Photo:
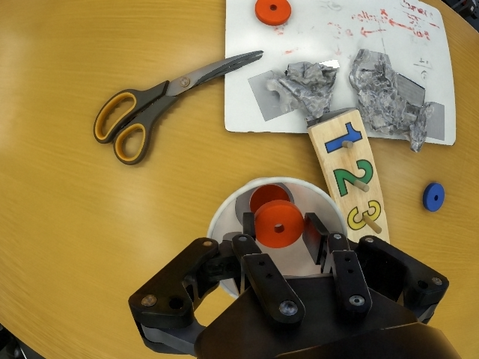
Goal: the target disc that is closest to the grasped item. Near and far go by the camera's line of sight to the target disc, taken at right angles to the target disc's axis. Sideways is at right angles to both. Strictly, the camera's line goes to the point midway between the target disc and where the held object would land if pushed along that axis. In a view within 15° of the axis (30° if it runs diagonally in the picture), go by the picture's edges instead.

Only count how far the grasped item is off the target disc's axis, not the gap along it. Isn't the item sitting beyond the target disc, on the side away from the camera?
Yes
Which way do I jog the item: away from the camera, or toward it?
toward
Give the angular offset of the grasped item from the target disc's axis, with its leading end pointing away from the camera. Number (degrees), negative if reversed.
-11
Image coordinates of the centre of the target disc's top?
(270, 205)
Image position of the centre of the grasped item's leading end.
(277, 221)
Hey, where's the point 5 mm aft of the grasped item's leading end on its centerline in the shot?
(278, 225)
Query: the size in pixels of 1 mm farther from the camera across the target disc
1.1
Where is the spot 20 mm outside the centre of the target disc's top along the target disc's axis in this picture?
(272, 211)
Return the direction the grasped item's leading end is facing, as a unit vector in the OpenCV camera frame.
[0.01, -0.36, 0.93]
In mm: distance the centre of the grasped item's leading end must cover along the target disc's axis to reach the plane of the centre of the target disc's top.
Can't tell exactly at this size: about 25 to 47 mm. A closer look would settle it.
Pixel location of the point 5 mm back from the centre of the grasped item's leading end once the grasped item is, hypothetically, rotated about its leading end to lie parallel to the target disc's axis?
(278, 223)
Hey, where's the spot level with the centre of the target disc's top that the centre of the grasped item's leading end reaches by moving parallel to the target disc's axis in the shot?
(271, 207)
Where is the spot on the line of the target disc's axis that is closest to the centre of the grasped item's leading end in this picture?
(276, 219)
